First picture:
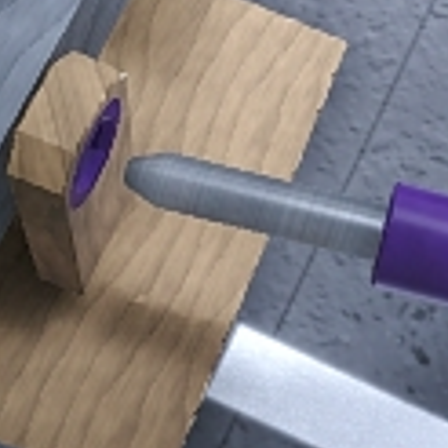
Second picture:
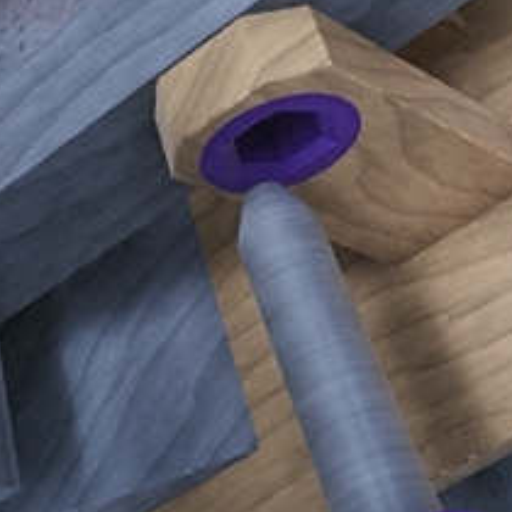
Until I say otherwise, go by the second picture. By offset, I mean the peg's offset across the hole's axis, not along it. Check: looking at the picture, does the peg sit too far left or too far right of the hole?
Too far left

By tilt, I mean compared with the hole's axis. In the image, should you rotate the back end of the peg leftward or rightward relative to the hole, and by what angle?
Leftward, 2.1°

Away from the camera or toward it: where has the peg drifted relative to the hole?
Toward it

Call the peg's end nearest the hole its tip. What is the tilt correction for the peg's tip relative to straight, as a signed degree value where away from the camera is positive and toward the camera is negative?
-8.8°

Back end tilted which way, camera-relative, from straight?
Toward the camera.

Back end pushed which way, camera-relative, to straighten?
Away from the camera.
